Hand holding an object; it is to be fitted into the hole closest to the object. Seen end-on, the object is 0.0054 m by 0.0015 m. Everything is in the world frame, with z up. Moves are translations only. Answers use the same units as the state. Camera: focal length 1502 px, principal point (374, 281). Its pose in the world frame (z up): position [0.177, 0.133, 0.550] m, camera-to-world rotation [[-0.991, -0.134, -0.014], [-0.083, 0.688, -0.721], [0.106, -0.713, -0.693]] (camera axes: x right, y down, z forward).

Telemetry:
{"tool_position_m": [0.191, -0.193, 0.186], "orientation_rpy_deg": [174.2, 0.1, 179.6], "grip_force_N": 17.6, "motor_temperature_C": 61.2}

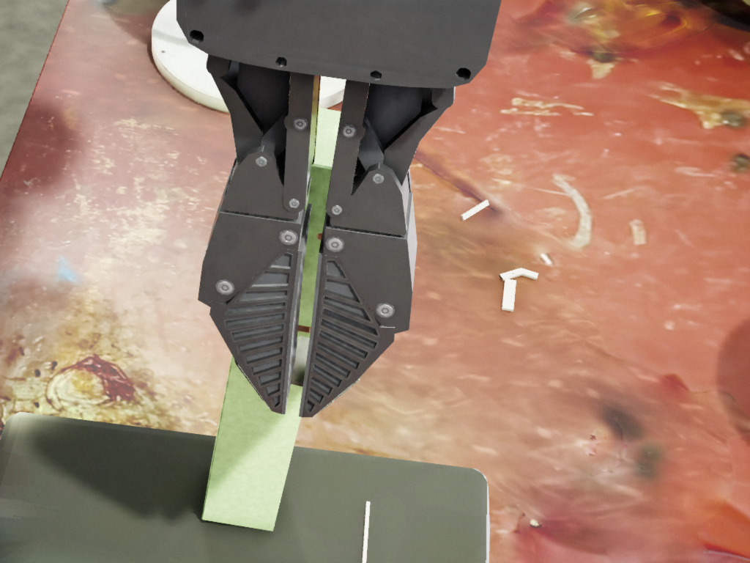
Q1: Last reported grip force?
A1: 17.6 N
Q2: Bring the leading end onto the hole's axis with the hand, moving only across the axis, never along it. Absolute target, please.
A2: [0.194, -0.193, 0.187]
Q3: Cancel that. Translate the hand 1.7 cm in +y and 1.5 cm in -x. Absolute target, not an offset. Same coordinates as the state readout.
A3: [0.176, -0.176, 0.186]
